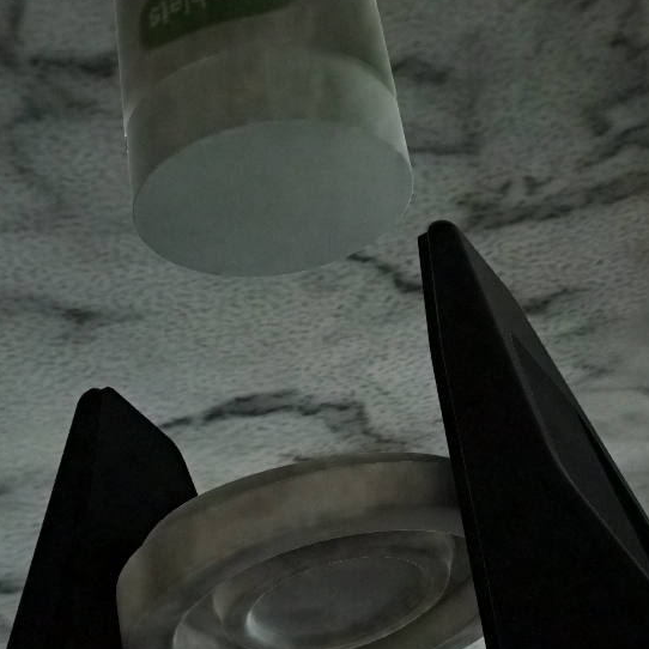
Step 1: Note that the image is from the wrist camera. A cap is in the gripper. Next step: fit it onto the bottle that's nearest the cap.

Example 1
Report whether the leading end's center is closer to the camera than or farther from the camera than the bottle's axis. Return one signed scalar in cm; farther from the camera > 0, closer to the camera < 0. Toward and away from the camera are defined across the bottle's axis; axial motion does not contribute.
-0.60
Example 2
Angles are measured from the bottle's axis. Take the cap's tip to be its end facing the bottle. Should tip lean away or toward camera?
toward
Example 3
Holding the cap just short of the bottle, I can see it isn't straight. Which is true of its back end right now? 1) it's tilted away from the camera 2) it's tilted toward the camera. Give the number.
2
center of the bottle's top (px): (274, 206)
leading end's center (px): (322, 540)
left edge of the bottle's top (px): (132, 227)
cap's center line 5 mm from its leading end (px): (331, 599)
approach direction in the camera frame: [-0.15, -0.81, 0.57]
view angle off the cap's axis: 64°
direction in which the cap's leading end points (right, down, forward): [-0.15, -0.75, 0.64]
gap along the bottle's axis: 3.68 cm
